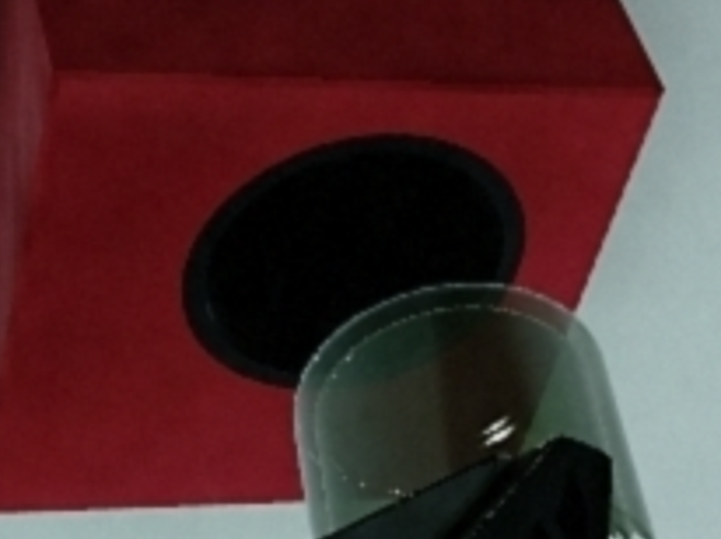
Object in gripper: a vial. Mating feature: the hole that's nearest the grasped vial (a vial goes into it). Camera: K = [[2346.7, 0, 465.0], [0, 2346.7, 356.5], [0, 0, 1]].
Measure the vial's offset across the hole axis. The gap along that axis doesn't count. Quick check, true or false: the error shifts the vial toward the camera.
True

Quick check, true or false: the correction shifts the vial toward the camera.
False

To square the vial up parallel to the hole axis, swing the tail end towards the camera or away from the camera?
Away

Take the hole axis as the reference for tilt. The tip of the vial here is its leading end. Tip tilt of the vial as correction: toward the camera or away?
As correction, the tip should be tilted 4° toward the camera.

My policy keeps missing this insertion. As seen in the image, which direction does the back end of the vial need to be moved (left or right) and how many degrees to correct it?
Right, 6 degrees

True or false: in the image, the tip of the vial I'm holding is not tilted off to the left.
True
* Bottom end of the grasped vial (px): (449, 393)
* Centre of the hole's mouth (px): (356, 268)
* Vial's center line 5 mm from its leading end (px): (461, 447)
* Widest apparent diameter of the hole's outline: 306 px
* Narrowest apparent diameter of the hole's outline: 210 px
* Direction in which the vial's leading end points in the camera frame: [-0.16, -0.70, 0.69]

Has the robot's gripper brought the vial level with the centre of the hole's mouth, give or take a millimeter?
No
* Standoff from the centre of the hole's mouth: 16.3 mm
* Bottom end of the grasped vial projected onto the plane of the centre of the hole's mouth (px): (390, 230)
